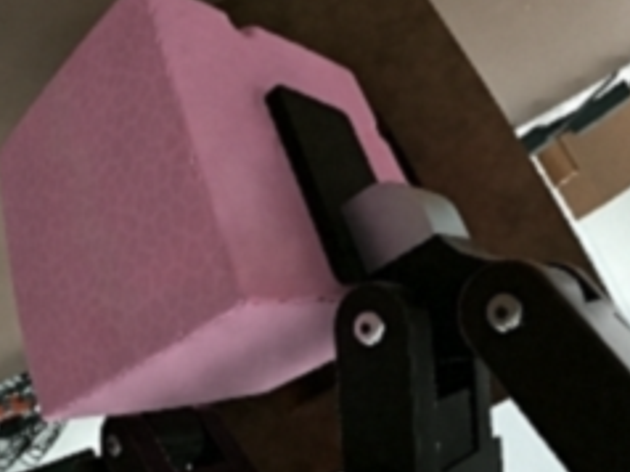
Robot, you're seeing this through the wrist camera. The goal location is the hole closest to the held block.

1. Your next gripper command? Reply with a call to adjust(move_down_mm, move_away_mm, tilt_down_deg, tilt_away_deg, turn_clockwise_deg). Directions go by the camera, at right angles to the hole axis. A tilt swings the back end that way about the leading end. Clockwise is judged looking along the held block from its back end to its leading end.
adjust(6.9, -3.2, 0, -19, -1)

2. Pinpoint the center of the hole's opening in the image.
(334,265)

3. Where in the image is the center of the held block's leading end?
(307,236)

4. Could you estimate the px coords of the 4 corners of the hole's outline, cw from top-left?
(196,218), (379,108), (493,312), (288,414)

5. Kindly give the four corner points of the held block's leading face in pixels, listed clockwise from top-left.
(196,194), (351,68), (464,291), (266,392)

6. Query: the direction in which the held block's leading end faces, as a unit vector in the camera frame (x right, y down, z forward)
[0.58, 0.18, 0.79]

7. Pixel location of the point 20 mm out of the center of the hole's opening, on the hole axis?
(310,266)

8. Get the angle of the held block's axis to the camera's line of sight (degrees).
37

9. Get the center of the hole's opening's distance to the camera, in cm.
15.6 cm

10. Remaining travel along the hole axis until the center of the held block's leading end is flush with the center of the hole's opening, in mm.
Hard to tell at this size: about 0 to 17 mm. A closer look would settle it.

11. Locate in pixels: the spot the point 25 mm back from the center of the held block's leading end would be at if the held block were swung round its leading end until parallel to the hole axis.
(268,232)

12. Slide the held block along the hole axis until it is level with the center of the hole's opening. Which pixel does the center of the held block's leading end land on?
(323,238)
